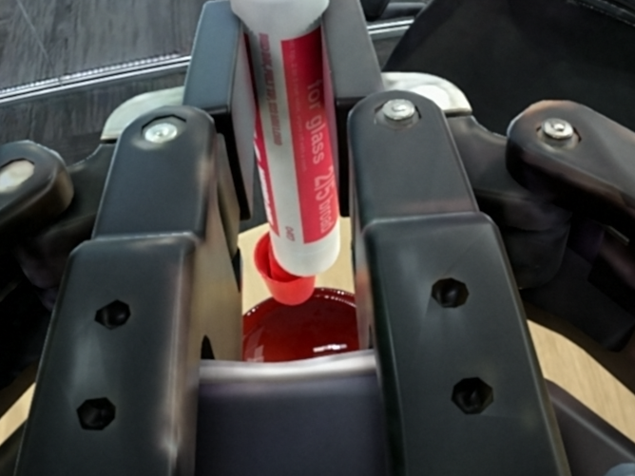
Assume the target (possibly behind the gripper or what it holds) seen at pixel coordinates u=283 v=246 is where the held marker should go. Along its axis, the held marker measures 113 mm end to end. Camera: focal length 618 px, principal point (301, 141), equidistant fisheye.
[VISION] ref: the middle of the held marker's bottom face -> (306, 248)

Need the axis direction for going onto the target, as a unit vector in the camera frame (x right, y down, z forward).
[0.07, 0.59, 0.81]

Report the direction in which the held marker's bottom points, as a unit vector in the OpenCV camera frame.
[0.06, 0.65, 0.76]

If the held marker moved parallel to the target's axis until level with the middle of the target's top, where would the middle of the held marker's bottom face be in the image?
(307, 253)

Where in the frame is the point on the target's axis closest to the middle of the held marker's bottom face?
(282, 241)

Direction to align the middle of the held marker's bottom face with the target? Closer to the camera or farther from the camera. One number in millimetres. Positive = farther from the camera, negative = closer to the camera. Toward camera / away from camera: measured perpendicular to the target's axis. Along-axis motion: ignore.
3

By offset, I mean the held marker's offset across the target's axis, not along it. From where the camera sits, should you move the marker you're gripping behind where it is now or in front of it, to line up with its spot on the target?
Behind

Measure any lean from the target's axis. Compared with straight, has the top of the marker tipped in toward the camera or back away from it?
It has tipped 4 degrees back away from the camera.

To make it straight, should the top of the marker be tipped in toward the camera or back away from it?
It should be tipped 4 degrees in toward the camera.

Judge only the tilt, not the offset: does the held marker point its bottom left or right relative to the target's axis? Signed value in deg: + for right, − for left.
-1

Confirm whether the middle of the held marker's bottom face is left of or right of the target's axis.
right

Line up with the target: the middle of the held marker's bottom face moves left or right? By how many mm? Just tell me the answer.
left, 6 mm

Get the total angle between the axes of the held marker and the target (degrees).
4 deg
